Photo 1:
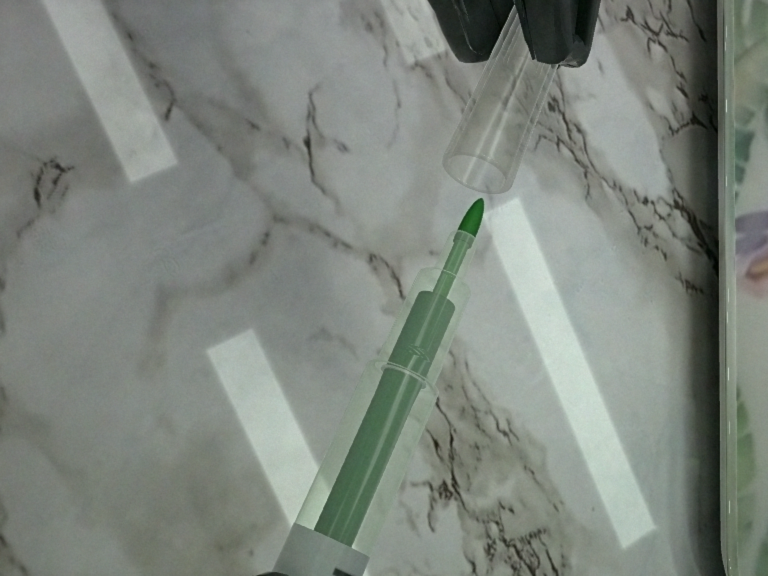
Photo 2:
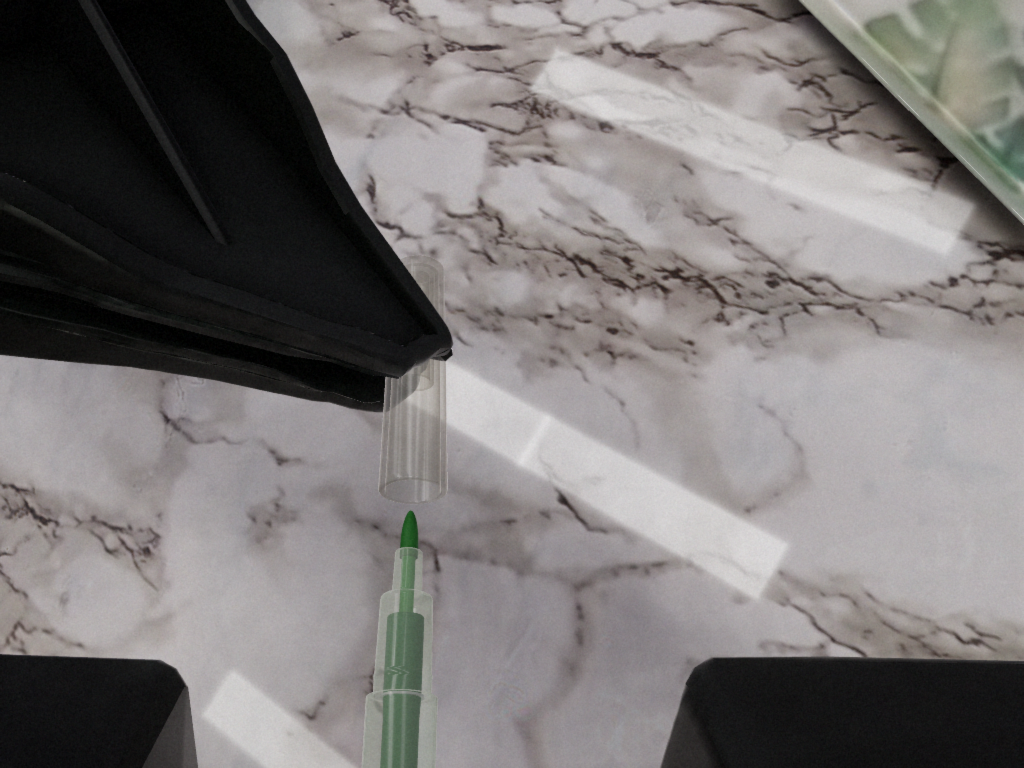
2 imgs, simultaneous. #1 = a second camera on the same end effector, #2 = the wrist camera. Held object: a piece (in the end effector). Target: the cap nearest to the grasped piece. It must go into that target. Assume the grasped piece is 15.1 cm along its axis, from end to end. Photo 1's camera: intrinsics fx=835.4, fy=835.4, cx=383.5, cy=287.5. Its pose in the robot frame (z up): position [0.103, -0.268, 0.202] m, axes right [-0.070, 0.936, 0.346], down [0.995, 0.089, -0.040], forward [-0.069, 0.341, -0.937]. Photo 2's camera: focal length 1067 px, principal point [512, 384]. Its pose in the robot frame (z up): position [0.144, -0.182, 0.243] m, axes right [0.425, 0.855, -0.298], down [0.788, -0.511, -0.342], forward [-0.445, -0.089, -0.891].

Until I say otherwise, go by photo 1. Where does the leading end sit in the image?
[482, 198]
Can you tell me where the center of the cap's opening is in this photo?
[476, 173]
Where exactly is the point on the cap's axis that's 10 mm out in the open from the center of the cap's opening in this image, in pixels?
[450, 234]
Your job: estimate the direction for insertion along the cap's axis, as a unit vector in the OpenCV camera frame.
[0.39, -0.87, 0.30]
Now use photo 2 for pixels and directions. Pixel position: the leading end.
[410, 510]
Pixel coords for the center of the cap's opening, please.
[412, 491]
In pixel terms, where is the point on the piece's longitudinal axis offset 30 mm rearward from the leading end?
[401, 719]
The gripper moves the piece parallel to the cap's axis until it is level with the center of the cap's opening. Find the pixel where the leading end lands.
[411, 483]
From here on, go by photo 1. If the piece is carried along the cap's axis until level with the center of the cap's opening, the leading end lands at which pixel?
[493, 171]
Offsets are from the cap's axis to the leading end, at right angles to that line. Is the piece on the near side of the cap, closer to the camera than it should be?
Yes
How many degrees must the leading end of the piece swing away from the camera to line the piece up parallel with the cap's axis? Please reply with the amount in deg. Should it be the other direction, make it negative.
-1
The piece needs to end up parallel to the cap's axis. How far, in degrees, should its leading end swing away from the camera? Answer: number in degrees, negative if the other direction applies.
-1
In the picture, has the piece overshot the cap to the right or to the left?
It has overshot to the right.
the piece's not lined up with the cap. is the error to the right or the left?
to the right
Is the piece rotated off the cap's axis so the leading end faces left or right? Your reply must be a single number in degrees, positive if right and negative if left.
1
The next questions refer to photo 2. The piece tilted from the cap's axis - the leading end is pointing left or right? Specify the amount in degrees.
Right, 1 deg
